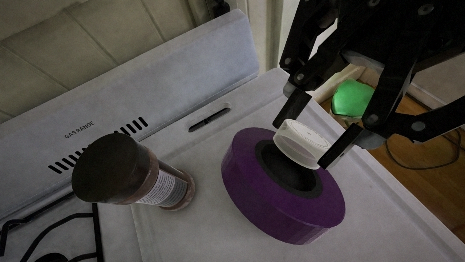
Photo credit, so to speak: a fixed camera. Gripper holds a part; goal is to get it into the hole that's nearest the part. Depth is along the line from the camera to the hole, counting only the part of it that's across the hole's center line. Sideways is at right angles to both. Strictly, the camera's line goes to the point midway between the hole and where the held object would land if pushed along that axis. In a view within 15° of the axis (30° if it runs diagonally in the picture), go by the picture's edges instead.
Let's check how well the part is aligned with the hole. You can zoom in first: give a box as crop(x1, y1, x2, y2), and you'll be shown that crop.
crop(230, 100, 340, 210)
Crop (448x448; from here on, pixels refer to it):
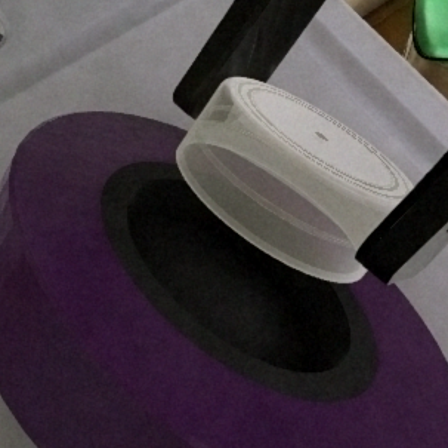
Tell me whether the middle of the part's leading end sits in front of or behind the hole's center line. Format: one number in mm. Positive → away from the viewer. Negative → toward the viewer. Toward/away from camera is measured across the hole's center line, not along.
18
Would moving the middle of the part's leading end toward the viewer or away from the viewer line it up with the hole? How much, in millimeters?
Toward, 18 mm
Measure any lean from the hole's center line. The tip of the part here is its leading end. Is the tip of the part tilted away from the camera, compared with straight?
No
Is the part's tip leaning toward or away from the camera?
It's leaning toward the camera.
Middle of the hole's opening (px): (237, 264)
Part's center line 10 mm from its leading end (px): (296, 168)
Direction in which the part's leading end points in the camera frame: [-0.43, 0.80, 0.43]
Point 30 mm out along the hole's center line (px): (336, 144)
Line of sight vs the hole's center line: 61°
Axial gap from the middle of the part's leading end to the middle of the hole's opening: 6 mm
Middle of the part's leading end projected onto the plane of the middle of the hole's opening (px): (253, 224)
